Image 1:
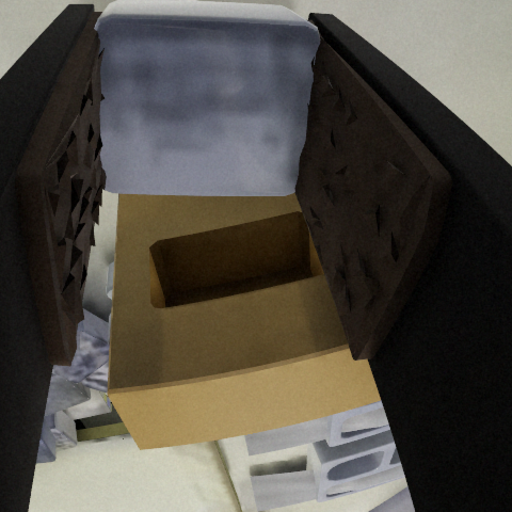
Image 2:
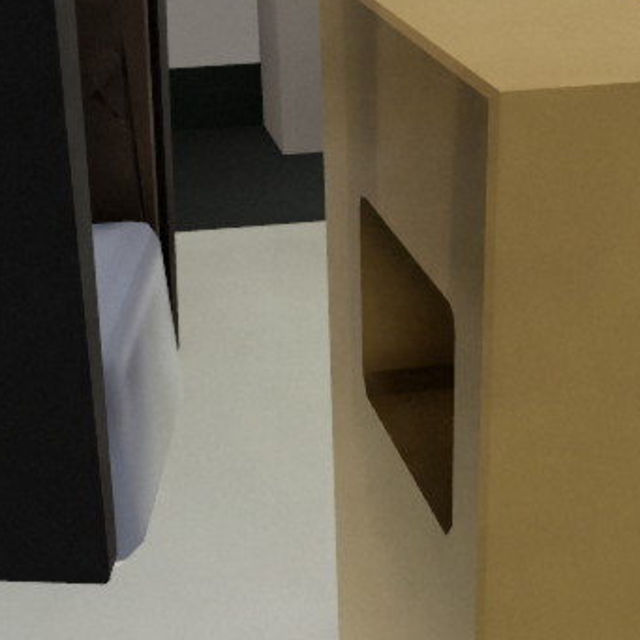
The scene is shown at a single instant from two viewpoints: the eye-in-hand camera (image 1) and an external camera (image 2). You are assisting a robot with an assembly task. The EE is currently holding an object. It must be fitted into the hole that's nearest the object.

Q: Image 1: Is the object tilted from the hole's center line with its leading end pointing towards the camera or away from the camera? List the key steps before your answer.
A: If it were straight, the object would be seen about 58° from end-on
It's seen about 62° from end-on
Its rear end leans 62 - 58 = 4° away from the camera, so its leading end points towards the camera
Answer: Towards
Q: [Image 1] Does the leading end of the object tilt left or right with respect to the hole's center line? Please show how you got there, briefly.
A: Leading end at [196, 173]
20 mm back along its center line: [203, 56]
If it were straight, that would be at [172, 61]
The difference has a component of 31.0 px right
At about 6.62 px/mm, that's 31.0 / 6.62 = 4.7 mm
Its rear end leans asin(4.7 / 20) = 14° that way, so its leading end points left
Answer: Left
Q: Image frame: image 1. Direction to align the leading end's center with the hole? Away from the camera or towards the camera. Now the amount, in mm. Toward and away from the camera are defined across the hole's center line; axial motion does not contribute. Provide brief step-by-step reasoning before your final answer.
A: Image 1: leading end at [196, 173], hole at [235, 257]
Image 2: leading end at [152, 382], hole at [402, 355]
Let g be the gap along the axis, d the offset away from image 1's camera, and s the offset to the right in image 1
s ≈ -4.2 mm
In image 1 it looks 14.9 mm out along the axis: 0.73 g + 0.68 d + 0.02 s = 14.9
In image 2 it looks 0.1 mm across the axis (down is positive): 0.92 d - 0.39 s = 0.1
Solving: g = 22.1 mm, d = -1.7 mm
Answer: Away, 1.7 mm
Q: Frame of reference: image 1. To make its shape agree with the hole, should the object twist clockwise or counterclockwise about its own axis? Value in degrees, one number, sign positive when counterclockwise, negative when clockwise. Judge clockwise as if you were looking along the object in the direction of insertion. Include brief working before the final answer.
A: Across its leading end, its midline runs from [104, 170] to [286, 174]
Matched to the hole, that would run from [103, 172] to [285, 172]
So it's rolled about 2° clockwise
Answer: +2
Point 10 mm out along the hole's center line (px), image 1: [229, 218]
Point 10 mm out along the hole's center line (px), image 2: [289, 367]
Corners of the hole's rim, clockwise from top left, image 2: [359, 189], [455, 310], [451, 546], [362, 389]
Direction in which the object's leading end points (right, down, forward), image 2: [1.00, -0.05, -0.07]
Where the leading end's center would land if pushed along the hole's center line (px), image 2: [413, 356]
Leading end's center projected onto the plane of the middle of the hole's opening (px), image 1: [215, 266]
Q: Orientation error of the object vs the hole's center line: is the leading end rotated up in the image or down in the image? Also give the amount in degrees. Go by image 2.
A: Down, 2°
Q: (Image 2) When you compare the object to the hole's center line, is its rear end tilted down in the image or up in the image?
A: Up
